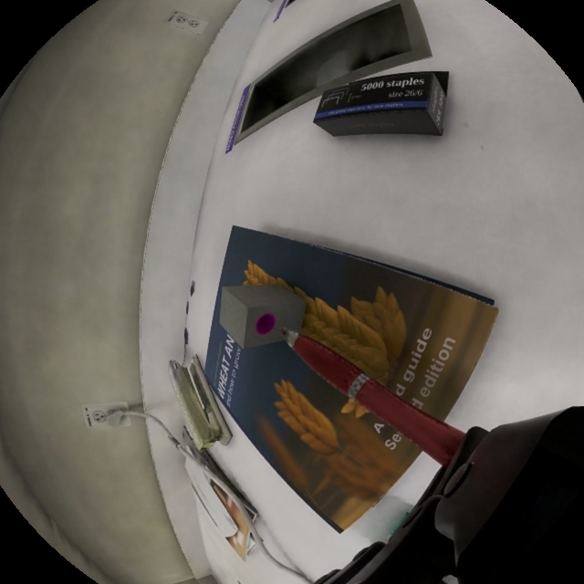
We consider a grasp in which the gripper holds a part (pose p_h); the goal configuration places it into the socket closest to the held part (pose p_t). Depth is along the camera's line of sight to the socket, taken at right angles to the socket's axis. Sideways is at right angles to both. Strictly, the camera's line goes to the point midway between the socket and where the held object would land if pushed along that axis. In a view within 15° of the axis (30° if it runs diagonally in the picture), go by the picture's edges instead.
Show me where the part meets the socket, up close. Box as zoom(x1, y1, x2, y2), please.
zoom(240, 280, 340, 380)
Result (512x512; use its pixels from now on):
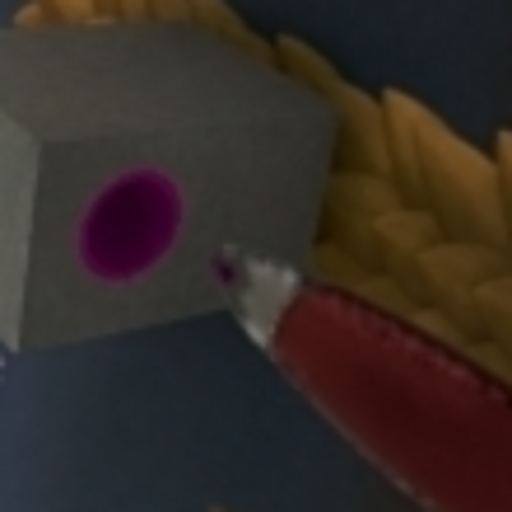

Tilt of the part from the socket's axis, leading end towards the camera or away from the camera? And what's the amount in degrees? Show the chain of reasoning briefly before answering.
Leading end at (223, 260)
30 mm back along its center line: (411, 403)
If it were straight, that would be at (421, 408)
The difference has a component of 10.7 px towards the camera
At about 5.68 px/mm, that's 10.7 / 5.68 = 1.9 mm
Its back end leans asin(1.9 / 30) = 4° that way, so its leading end points away from the camera
=> away, 4 deg

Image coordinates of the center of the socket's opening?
(131, 226)

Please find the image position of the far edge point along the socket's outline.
(159, 248)

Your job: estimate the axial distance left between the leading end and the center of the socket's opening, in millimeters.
13.4 mm

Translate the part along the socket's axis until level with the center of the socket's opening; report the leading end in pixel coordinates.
(153, 206)
